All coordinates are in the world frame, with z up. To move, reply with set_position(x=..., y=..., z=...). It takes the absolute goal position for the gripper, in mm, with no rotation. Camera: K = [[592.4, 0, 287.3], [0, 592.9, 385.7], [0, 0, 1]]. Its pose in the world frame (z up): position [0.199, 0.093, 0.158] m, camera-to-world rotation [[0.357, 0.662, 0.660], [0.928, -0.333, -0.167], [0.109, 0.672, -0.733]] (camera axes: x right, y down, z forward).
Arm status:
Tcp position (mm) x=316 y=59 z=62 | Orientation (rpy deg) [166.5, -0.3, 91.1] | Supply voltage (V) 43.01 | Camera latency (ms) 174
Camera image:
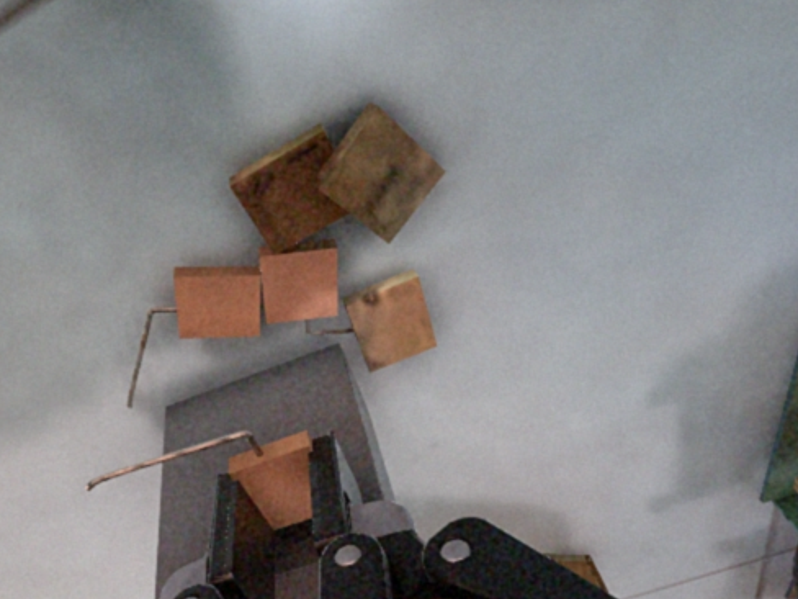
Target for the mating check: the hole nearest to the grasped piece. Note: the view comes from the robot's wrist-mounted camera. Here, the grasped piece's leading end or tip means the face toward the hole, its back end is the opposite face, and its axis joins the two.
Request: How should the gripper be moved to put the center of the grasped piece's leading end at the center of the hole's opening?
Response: set_position(x=319, y=59, z=64)
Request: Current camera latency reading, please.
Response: 174 ms
